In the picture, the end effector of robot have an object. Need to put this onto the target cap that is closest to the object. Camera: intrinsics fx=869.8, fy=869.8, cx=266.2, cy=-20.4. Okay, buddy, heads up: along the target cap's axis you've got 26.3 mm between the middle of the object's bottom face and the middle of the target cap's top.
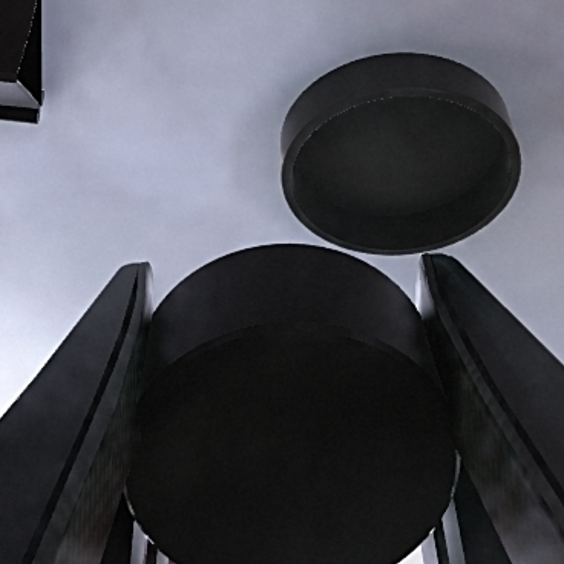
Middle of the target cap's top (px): x=401, y=179
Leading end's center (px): x=284, y=370
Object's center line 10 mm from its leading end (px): x=289, y=445
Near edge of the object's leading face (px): x=266, y=241
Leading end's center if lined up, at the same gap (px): x=432, y=367
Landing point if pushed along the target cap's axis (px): x=282, y=183
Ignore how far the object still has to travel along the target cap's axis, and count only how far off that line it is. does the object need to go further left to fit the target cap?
no
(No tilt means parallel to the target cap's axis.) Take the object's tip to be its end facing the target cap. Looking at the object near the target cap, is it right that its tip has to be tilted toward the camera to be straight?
Yes
